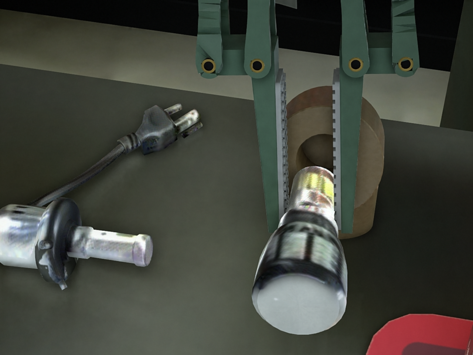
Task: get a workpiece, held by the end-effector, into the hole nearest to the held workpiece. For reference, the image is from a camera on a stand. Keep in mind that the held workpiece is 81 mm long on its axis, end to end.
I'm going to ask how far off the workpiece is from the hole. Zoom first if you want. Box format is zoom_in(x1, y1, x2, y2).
zoom_in(233, 110, 473, 350)
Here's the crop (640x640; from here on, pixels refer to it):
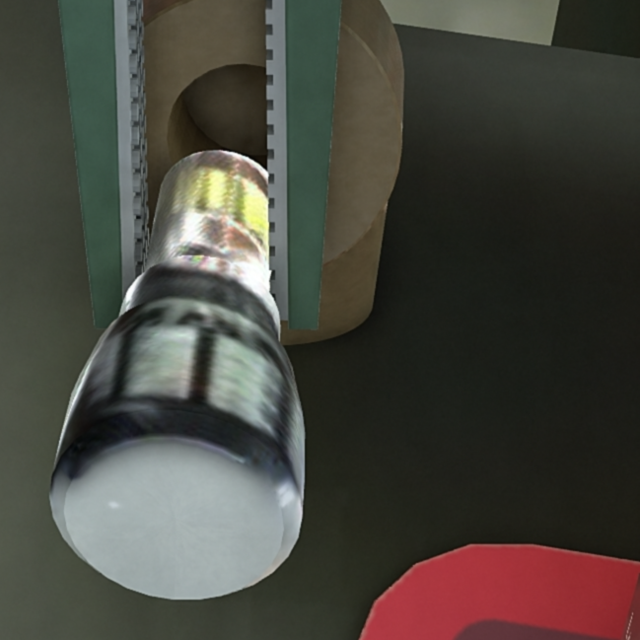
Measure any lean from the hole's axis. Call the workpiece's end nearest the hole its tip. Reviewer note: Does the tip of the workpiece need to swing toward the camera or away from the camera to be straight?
The tip needs to swing 17° away from the camera.
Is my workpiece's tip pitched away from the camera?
No.
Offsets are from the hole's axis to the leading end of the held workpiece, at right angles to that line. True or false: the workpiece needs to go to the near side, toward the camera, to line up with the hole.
True
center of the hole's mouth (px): (244, 140)
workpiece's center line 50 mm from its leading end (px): (191, 388)
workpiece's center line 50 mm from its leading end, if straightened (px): (197, 307)
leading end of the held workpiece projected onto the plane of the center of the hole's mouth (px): (223, 181)
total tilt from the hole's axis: 17°
